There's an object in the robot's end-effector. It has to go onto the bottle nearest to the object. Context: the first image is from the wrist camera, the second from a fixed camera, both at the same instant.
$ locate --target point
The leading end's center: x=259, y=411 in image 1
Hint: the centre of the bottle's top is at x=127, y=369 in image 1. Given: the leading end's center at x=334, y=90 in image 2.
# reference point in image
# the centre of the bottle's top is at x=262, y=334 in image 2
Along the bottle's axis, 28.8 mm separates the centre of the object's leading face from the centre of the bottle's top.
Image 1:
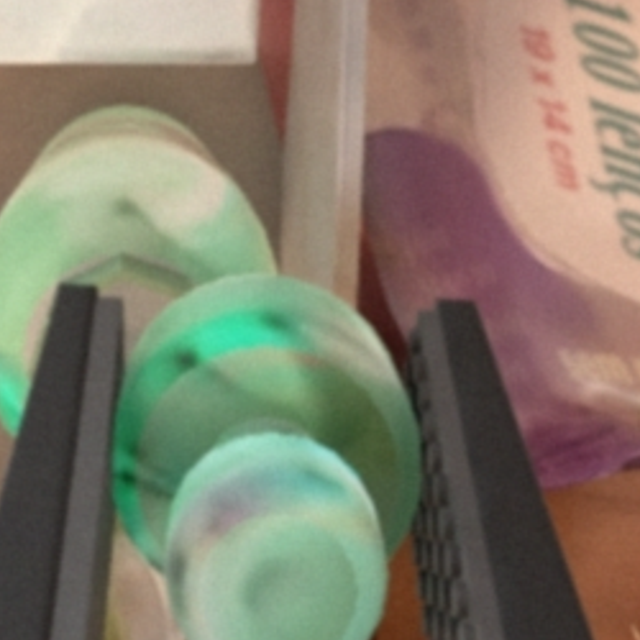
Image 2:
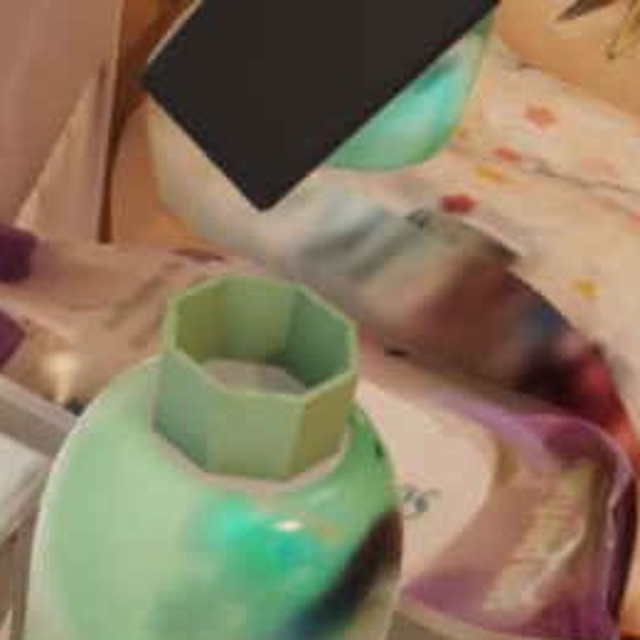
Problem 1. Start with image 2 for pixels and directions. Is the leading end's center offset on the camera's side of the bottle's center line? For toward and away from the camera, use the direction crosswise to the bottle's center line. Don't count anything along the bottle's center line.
no
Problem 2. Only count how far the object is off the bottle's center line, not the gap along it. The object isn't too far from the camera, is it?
Yes, it is.
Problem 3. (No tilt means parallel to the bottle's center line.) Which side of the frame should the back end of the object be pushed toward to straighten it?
Left
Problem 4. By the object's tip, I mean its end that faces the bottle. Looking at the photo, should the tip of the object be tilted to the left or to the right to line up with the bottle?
To the right.
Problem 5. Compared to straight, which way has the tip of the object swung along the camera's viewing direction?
Away from the camera
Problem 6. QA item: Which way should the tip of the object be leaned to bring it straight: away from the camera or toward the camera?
The tip should be leaned 5° toward the camera.
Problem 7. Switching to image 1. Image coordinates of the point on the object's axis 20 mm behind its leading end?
x=266, y=482
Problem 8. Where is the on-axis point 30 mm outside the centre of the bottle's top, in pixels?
x=128, y=436
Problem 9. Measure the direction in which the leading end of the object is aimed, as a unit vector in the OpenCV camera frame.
[0.04, -0.07, 1.00]
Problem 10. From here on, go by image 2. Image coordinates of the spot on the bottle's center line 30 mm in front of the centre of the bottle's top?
x=303, y=138
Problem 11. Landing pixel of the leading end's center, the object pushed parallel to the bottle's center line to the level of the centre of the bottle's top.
x=294, y=273
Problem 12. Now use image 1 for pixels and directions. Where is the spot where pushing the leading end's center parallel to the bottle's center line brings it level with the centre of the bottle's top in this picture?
x=237, y=351
